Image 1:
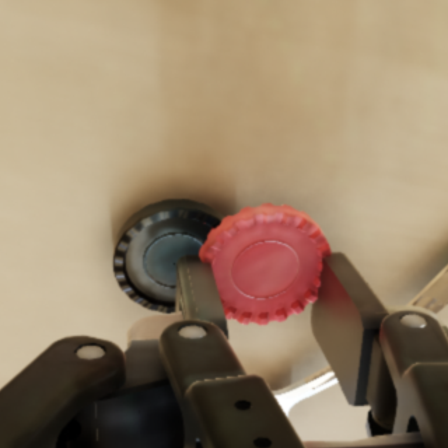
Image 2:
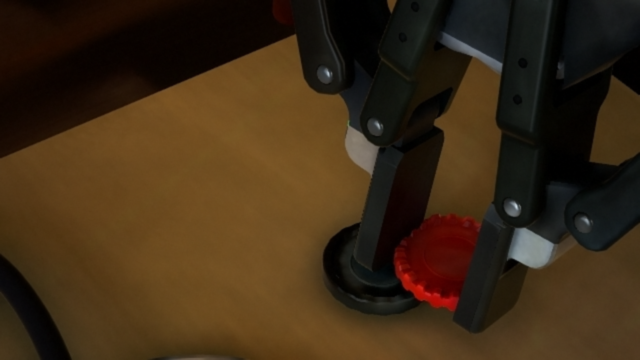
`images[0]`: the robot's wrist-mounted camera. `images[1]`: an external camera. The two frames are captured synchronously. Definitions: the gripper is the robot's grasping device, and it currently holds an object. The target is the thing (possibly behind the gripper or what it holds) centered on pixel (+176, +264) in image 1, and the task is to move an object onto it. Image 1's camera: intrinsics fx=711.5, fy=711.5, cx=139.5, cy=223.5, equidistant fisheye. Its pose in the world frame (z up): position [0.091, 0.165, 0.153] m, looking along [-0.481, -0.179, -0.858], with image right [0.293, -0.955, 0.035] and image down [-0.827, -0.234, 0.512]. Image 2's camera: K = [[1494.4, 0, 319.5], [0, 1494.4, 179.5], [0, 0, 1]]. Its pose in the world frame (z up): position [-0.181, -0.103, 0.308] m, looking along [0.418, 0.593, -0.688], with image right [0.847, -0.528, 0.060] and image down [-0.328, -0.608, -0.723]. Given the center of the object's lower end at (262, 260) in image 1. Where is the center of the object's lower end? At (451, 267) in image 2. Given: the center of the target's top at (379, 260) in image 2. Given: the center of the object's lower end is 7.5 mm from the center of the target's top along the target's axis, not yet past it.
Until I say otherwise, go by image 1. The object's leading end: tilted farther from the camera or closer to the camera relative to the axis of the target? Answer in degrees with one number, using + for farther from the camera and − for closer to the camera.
0
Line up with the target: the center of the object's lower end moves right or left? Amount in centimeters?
left, 2.07 cm
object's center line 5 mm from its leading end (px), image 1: (266, 272)
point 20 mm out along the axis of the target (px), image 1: (183, 314)
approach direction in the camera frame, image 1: [-0.04, -0.51, 0.86]
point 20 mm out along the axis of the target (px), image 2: (386, 209)
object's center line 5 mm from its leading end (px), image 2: (454, 255)
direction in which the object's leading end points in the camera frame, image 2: [-0.07, 0.72, 0.69]
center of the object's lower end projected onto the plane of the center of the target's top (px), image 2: (448, 286)
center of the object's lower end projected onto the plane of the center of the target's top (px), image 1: (257, 243)
